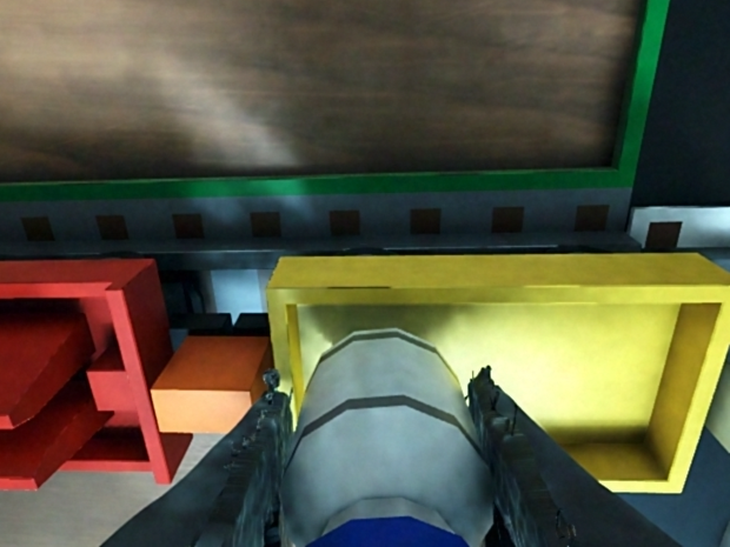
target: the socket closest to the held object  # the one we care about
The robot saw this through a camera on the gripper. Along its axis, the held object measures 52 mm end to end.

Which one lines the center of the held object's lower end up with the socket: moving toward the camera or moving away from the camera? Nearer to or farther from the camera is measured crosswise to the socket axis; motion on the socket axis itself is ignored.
Away
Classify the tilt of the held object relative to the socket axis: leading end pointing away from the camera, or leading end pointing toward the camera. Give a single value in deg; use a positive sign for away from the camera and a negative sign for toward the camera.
7
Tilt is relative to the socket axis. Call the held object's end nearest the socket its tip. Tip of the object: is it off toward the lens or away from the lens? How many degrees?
Away from the lens, 7°
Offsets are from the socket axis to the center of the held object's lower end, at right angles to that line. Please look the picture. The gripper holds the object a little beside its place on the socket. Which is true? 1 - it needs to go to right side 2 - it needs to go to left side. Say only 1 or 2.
1
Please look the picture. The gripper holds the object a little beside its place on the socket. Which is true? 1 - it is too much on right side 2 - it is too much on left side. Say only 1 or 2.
2
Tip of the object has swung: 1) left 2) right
1
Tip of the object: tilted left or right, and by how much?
Left by 2°
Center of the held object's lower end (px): x=382, y=397
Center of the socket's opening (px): x=489, y=398
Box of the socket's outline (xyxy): [284, 302, 724, 481]
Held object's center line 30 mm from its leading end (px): x=386, y=501
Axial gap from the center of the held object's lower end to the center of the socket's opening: 4.8 mm
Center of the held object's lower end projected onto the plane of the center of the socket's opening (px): x=382, y=383
